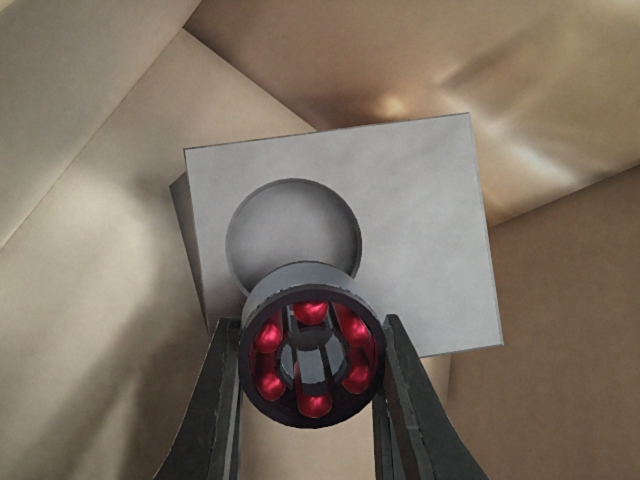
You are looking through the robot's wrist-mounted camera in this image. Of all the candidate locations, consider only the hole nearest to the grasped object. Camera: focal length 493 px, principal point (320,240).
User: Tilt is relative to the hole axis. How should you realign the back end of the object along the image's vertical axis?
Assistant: Tilt it up
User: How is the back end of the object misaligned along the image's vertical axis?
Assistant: Tilted down
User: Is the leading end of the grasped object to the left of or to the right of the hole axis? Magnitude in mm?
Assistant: 3 mm right
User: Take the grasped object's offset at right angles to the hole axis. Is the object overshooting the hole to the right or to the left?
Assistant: right
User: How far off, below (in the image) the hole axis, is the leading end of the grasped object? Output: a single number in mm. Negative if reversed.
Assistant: 21
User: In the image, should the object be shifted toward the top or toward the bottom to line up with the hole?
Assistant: Toward the top
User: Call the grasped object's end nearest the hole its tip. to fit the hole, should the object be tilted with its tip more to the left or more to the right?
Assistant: right
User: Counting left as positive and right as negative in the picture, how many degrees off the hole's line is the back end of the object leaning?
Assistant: -3°
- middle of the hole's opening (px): (294,246)
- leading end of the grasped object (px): (306,321)
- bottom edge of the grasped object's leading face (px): (305,378)
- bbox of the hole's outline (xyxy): [225, 178, 362, 315]
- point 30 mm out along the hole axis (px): (294,245)
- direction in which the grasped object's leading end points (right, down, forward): [-0.10, -0.23, 0.97]
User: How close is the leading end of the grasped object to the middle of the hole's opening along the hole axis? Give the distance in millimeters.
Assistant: Hard to tell when looking along the axis: about 0 to 13 mm. A look from the side would settle it.
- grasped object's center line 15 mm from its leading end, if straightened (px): (307,330)
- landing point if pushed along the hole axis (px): (305,317)
